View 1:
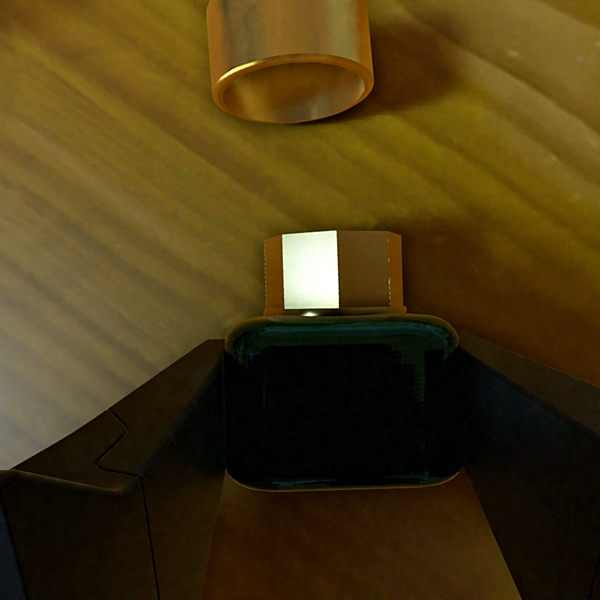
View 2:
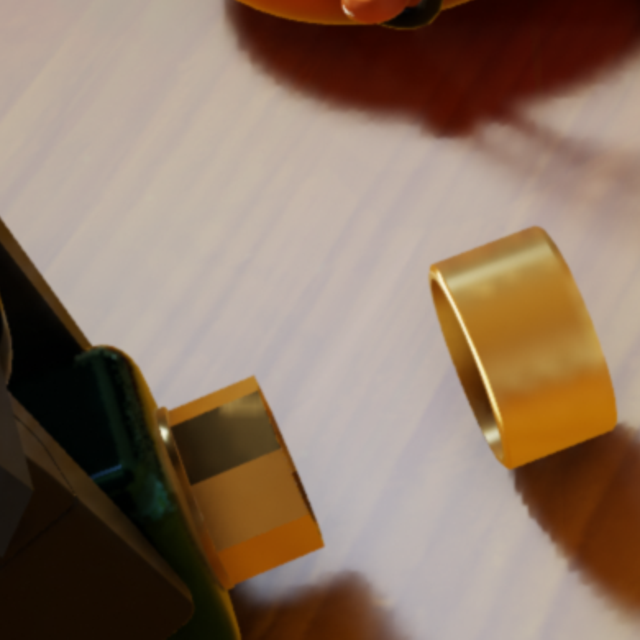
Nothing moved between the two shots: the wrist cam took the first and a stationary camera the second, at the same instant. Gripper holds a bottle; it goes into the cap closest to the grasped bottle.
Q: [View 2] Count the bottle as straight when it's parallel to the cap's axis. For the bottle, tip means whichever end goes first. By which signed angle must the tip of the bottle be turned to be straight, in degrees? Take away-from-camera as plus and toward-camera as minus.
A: +4°
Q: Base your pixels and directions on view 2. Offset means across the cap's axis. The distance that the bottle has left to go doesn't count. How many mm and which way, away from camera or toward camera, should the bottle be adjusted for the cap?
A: 4.1 mm away from the camera.
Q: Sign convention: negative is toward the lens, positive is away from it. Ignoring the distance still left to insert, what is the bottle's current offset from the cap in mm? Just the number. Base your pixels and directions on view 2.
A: -4.1
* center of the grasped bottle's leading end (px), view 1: (332, 235)
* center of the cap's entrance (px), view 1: (293, 95)
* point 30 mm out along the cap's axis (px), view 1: (306, 252)
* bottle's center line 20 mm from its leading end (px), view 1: (334, 342)
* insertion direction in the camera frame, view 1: [-0.08, -0.99, 0.06]
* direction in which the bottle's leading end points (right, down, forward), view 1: [-0.02, -1.00, 0.01]
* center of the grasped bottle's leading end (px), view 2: (291, 459)
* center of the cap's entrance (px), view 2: (466, 368)
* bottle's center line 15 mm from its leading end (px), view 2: (188, 499)
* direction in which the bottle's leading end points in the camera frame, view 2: [0.93, -0.36, 0.05]
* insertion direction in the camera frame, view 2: [0.93, -0.36, 0.13]
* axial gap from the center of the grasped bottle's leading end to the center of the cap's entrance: 27.3 mm
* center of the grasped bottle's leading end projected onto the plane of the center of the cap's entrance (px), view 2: (477, 388)
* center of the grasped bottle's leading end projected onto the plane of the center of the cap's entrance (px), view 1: (320, 93)
